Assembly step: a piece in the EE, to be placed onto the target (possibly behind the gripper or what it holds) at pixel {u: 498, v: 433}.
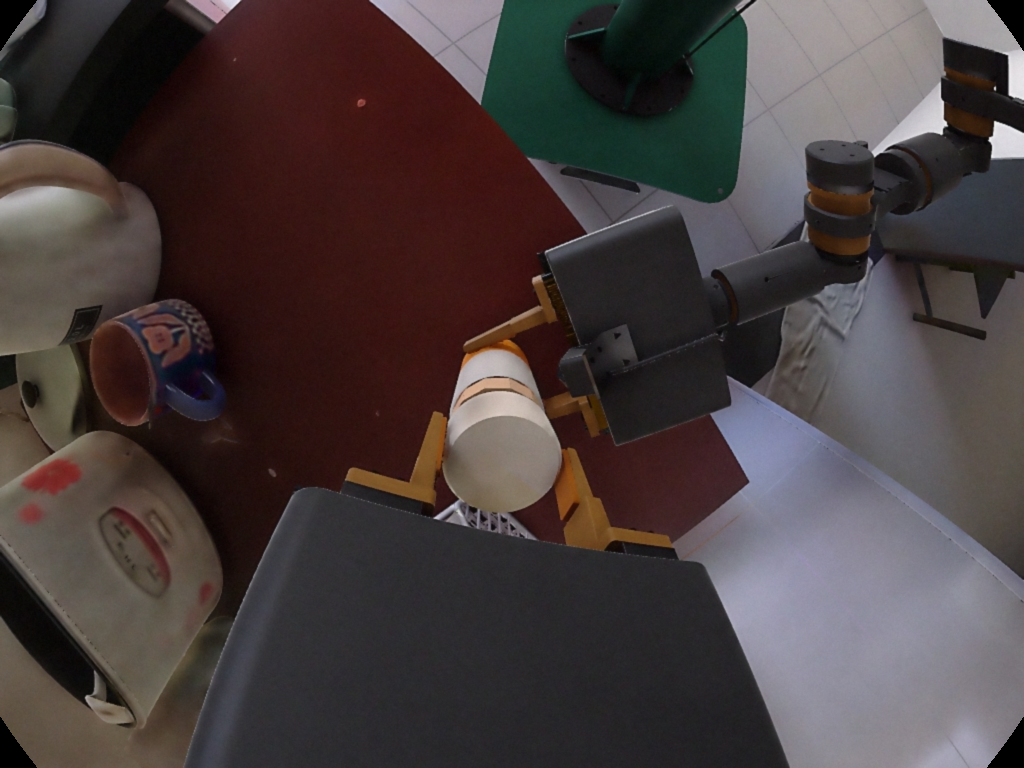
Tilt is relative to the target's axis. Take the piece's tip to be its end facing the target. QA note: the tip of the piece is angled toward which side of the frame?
Left

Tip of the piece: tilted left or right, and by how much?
Left by 4.0°

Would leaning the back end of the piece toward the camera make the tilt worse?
No
